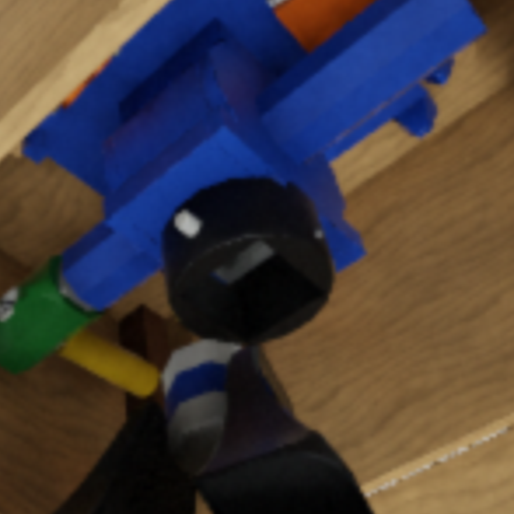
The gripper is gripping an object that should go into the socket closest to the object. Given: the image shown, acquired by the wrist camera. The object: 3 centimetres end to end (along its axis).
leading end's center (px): (206, 365)
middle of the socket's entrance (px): (253, 294)
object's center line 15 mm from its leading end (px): (212, 408)
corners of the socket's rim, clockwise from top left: (178, 296), (260, 239), (326, 293), (246, 343)
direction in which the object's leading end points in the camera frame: [-0.03, -0.68, 0.74]
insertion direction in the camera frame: [-0.08, -0.75, 0.65]
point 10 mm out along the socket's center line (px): (259, 322)
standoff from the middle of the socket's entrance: 18.2 mm
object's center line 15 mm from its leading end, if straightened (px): (214, 412)
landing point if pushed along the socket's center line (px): (198, 314)
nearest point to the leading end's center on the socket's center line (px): (264, 345)

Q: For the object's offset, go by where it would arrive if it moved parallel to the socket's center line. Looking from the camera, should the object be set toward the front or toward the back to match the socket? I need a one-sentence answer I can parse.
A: It should be set toward the front.
